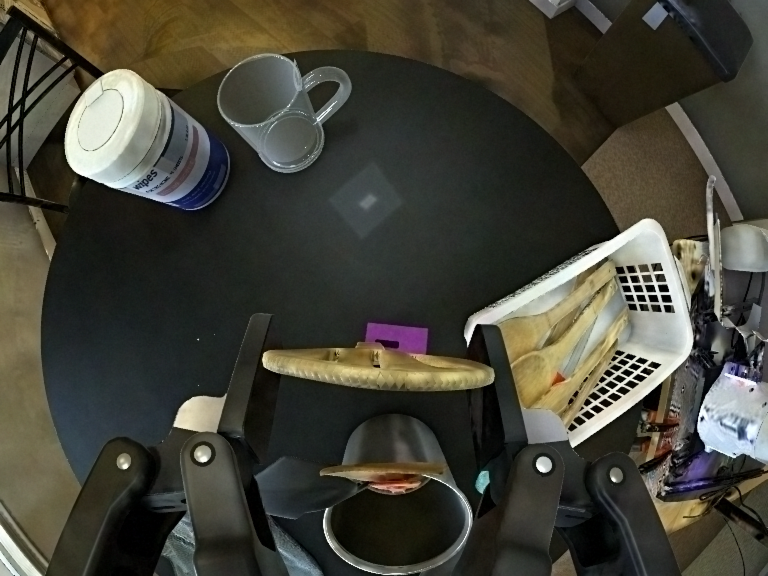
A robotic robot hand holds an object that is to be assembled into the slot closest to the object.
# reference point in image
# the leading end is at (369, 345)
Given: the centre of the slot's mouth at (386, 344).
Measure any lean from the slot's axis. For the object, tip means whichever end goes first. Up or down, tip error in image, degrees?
Up 16°

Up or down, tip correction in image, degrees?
Down 16°

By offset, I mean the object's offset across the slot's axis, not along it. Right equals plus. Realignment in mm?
18 mm

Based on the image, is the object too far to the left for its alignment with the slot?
Yes

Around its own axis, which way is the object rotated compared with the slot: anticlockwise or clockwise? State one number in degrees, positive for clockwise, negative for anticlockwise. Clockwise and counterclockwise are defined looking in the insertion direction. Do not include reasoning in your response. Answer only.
-5

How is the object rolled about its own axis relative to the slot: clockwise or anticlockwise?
anticlockwise

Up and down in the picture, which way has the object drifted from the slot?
Down

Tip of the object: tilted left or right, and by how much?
Left by 5°

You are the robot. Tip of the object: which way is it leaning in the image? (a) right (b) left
b
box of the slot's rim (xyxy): [374, 339, 399, 349]
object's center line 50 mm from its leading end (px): (370, 346)
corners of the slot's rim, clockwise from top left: (375, 339), (399, 341), (398, 349), (374, 346)
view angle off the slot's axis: 15°

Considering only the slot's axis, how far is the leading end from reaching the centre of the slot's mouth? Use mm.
Hard to tell from nearly end-on: roughly 0 to 38 mm. A look from the side would help.
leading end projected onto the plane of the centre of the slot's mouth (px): (369, 346)
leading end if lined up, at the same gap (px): (386, 342)
